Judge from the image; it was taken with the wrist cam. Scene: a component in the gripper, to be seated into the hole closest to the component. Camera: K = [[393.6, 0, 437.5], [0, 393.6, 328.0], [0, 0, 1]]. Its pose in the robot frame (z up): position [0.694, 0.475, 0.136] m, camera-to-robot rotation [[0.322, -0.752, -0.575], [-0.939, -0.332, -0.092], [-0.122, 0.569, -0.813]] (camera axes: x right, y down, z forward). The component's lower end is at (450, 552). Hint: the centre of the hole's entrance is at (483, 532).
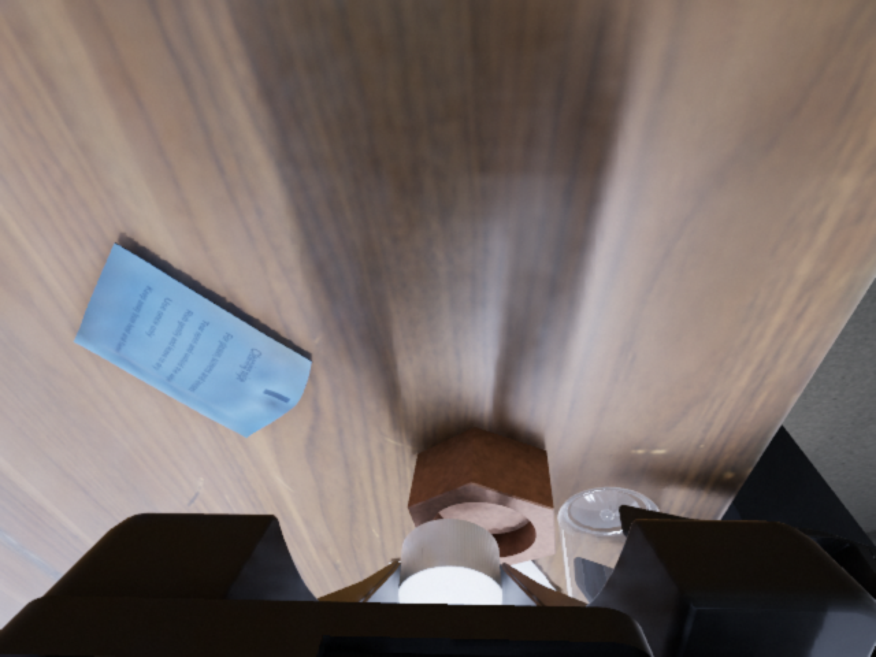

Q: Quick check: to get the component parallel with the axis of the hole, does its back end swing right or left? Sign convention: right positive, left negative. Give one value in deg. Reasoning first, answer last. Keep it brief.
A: Leading end at (450, 552)
10 mm back along its center line: (450, 578)
If it were straight, that would be at (447, 580)
The difference has a component of 2.7 px right
At about 2.79 px/mm, that's 2.7 / 2.79 = 1.0 mm
Its back end leans asin(1.0 / 10) = 6° that way, so its leading end points left
Answer: -6

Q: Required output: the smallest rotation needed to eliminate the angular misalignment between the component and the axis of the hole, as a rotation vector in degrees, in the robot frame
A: [-2, -11, 0]

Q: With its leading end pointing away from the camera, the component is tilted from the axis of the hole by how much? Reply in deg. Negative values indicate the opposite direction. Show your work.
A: If it were straight, the component would be seen about 65° from end-on
It's seen about 55° from end-on
Its back end leans 65 - 55 = 10° towards the camera, so its leading end points away from the camera
Answer: +10

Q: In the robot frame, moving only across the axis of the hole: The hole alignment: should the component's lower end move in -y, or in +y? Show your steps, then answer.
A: Move right ≈ 12.5 mm, along [0.34, -0.94, 0.00]
Move away from the camera ≈ 5.6 mm, along [-0.94, -0.34, 0.00]
y: 12.5 × -0.94 + 5.6 × -0.34 = -13.7 mm
Answer: -y

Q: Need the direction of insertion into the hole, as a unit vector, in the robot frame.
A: [0.00, 0.00, -1.00]

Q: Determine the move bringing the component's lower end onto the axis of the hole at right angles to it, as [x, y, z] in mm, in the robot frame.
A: [-1.1, -13.6, 0.0]

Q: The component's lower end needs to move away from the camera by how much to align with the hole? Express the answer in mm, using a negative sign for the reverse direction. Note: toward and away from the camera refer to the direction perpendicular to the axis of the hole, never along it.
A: +5.6

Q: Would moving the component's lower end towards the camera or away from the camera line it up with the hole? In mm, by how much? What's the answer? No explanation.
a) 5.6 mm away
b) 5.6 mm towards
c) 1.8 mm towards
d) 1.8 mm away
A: a

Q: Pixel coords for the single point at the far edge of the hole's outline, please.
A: (480, 557)

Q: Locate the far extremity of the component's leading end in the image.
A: (449, 582)

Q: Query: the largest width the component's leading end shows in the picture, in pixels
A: 97

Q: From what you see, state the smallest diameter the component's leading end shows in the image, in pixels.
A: 64

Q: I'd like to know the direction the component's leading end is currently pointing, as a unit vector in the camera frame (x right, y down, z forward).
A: [0.03, -0.43, 0.90]

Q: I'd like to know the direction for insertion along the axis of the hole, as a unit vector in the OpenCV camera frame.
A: [0.12, -0.57, 0.81]

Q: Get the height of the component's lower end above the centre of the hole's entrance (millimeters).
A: 12.2

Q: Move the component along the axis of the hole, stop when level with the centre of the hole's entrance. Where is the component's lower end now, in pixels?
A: (453, 521)

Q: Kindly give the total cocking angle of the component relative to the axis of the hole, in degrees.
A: 11
